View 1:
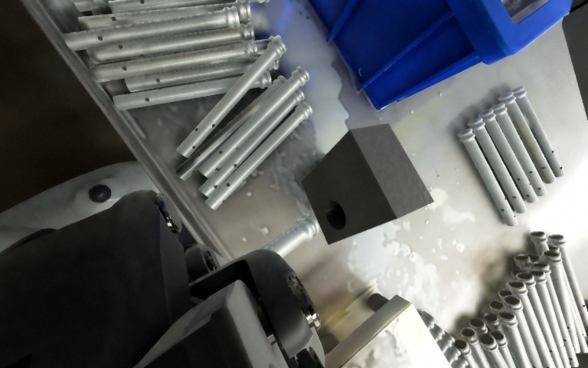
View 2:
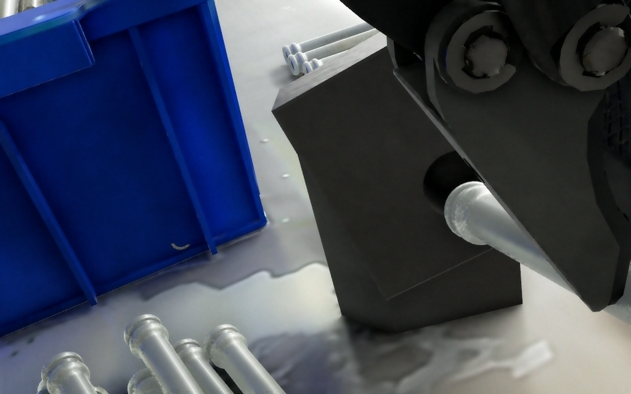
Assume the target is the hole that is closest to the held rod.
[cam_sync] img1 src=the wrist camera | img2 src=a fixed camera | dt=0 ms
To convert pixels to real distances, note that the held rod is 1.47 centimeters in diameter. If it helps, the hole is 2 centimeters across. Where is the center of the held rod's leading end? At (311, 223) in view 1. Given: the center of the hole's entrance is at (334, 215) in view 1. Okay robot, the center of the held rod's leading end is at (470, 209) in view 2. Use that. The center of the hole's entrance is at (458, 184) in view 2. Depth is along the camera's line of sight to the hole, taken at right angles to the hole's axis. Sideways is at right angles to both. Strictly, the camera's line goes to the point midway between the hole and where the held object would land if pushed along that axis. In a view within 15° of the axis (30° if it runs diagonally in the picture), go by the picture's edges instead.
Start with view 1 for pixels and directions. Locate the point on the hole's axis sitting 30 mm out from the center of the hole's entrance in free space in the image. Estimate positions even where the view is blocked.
(295, 230)
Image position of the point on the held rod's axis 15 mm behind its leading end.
(293, 236)
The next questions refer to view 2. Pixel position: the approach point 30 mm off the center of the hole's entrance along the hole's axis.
(481, 225)
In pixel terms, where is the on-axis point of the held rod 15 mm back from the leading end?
(493, 220)
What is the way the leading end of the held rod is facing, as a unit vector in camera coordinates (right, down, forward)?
[-0.14, -0.15, 0.98]
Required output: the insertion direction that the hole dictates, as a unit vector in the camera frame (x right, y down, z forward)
[0.02, -0.34, 0.94]
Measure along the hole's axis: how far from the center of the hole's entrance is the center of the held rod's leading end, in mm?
18.8 mm
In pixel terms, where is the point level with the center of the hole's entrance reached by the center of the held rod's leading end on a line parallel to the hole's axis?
(457, 185)
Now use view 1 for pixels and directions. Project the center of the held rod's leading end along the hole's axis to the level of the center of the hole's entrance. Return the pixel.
(334, 214)
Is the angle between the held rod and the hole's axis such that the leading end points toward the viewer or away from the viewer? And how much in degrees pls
away, 6°
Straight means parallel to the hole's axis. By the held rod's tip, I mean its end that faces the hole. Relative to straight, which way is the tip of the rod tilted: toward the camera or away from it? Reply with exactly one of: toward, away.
away
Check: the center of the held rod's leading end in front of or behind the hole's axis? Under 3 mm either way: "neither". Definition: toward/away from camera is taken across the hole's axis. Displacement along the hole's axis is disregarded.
neither
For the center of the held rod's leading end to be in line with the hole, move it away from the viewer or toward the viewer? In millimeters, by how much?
0.0 mm
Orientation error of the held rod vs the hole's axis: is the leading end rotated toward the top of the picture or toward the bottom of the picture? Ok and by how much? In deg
up, 13°
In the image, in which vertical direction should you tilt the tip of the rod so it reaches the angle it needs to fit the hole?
Down
